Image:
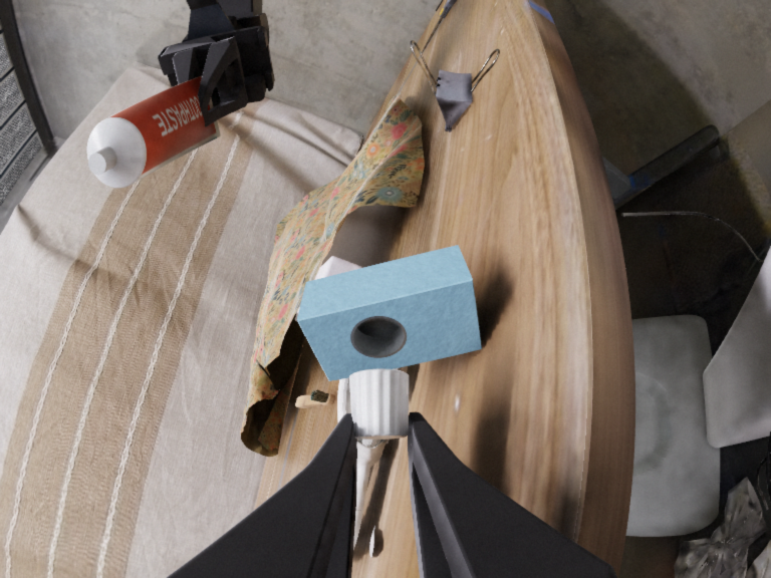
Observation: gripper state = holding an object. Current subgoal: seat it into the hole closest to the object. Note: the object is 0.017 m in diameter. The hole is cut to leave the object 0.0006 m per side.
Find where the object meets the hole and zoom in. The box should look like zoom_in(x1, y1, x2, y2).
zoom_in(250, 240, 490, 480)
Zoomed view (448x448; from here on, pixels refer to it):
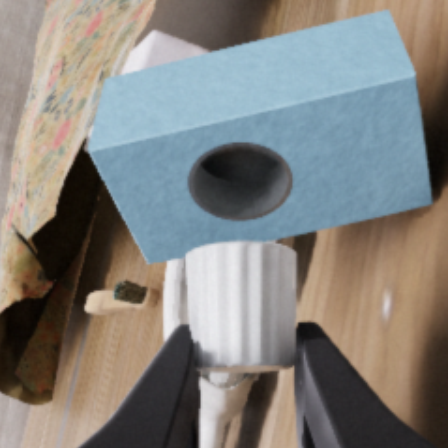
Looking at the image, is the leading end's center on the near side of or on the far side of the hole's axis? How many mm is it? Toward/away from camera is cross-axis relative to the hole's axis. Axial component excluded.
near side, 9.7 mm
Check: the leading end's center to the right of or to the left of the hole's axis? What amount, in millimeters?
left, 0.3 mm
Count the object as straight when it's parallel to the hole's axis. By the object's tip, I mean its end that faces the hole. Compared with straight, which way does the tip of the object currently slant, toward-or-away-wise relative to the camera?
Toward the camera
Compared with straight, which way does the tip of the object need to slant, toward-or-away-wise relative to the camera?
Away from the camera
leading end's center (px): (241, 253)
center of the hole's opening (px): (240, 183)
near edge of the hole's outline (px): (239, 146)
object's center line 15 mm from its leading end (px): (243, 350)
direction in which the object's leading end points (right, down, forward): [-0.03, -0.89, 0.45]
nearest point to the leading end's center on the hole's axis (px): (244, 293)
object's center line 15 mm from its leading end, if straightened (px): (243, 332)
